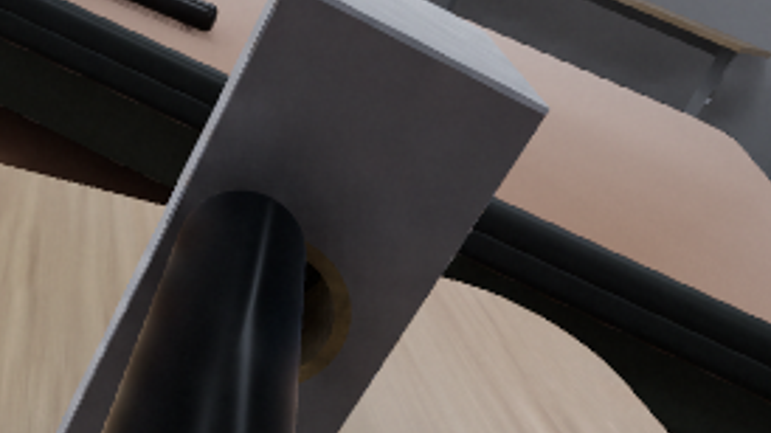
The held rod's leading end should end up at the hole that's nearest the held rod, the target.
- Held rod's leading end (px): (242, 244)
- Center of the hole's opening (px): (260, 312)
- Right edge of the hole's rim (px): (333, 324)
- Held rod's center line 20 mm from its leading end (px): (216, 361)
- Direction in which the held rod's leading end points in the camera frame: [0.10, -0.41, 0.91]
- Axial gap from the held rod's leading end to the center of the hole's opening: 4.2 mm
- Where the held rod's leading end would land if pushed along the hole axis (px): (246, 226)
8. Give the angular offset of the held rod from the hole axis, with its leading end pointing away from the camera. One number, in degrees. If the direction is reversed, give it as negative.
0
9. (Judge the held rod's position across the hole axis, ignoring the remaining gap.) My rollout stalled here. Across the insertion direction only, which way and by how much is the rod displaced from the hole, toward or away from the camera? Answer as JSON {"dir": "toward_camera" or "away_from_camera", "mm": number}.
{"dir": "toward_camera", "mm": 8.8}
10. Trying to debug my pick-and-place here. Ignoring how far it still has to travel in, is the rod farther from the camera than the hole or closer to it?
Closer
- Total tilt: 1°
